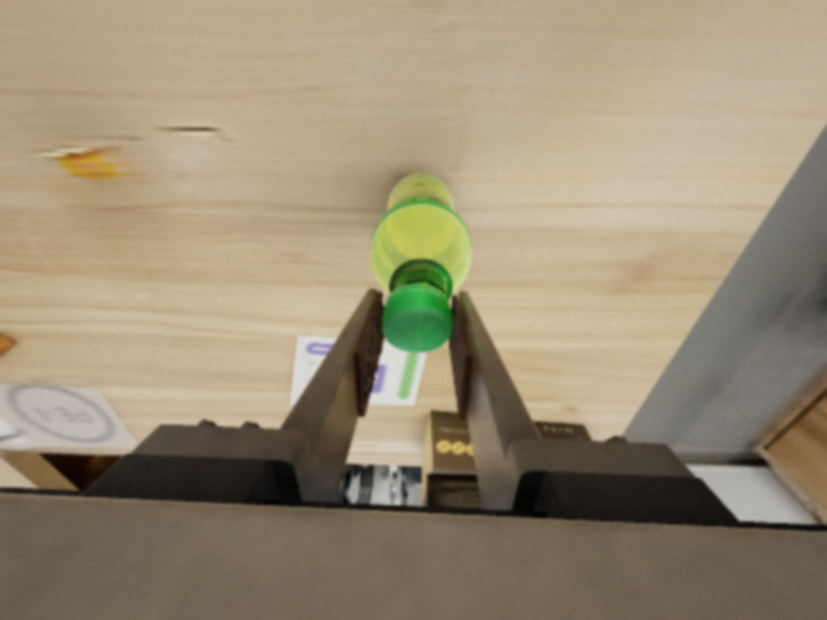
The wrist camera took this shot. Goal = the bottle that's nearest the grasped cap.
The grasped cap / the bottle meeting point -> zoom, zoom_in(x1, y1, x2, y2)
zoom_in(310, 230, 480, 400)
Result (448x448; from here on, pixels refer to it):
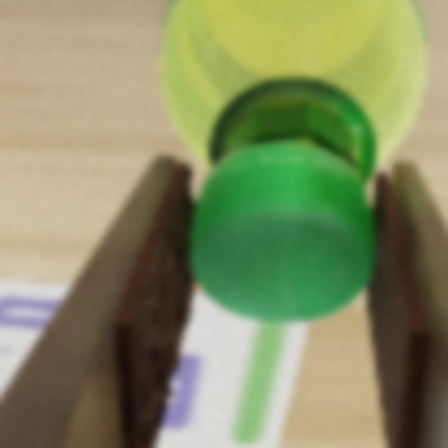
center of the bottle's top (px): (292, 190)
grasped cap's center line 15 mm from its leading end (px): (281, 272)
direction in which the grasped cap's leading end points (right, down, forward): [0.03, -0.71, 0.70]
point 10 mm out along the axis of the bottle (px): (292, 221)
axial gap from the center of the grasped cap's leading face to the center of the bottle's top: 5.5 mm
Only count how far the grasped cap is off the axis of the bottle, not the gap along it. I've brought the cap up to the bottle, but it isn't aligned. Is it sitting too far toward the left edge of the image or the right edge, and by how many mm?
The left edge, 1.6 mm
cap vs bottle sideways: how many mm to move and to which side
1.6 mm, right
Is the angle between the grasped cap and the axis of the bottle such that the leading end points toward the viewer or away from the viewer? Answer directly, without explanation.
toward
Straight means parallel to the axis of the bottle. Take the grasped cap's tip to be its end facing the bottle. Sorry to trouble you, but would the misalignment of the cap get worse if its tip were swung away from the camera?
No
